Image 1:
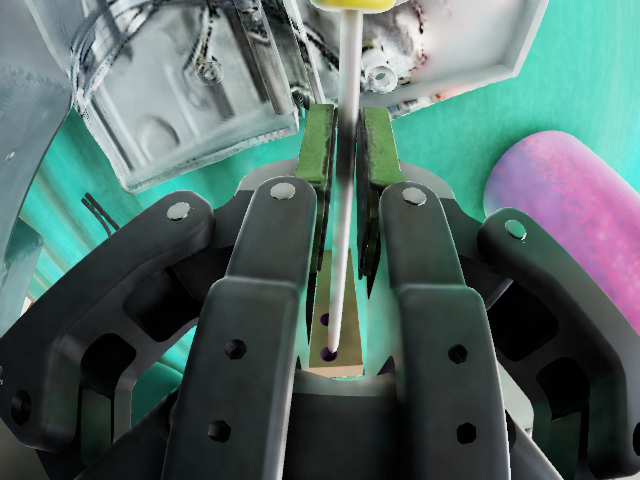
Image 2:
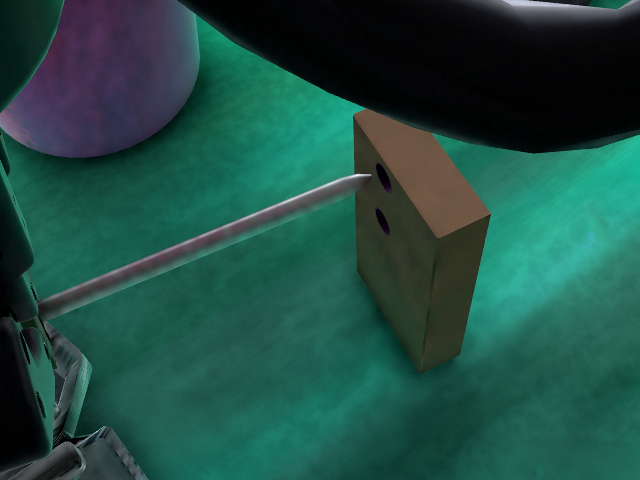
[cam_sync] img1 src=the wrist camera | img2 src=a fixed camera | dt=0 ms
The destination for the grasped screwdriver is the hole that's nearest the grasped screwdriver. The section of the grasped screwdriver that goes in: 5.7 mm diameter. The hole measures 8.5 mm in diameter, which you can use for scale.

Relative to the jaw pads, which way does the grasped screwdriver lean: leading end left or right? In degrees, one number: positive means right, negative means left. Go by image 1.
0
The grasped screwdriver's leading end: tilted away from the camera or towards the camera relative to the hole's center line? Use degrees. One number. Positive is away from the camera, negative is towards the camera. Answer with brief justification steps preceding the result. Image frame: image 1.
Leading end at [332, 351]
50 mm back along its center line: [337, 289]
If it were straight, that would be at [325, 298]
The difference has a component of 8.0 px away from the camera
At about 1.96 px/mm, that's 8.0 / 1.96 = 4.1 mm
Its tail end leans asin(4.1 / 50) = 5° that way, so its leading end points towards the camera
Final answer: -5
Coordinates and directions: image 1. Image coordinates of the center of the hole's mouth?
[328, 354]
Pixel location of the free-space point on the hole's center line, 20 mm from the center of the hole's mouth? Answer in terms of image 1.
[326, 337]
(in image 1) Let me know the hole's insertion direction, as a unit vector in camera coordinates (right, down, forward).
[0.08, 0.73, 0.68]
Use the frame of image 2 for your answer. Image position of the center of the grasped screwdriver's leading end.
[371, 176]
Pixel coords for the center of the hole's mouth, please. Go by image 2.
[383, 177]
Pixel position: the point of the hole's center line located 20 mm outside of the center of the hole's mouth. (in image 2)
[319, 206]
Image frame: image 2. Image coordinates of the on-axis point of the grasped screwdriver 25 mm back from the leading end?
[288, 210]
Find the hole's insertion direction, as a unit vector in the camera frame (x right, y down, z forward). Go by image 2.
[0.89, -0.41, 0.20]
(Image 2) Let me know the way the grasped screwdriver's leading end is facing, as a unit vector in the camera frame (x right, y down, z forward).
[0.92, -0.38, 0.07]
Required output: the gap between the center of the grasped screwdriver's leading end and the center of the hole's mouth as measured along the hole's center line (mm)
2.7
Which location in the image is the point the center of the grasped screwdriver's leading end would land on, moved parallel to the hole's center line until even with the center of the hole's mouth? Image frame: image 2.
[380, 172]
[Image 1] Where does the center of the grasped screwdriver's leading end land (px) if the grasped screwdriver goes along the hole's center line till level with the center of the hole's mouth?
[332, 354]
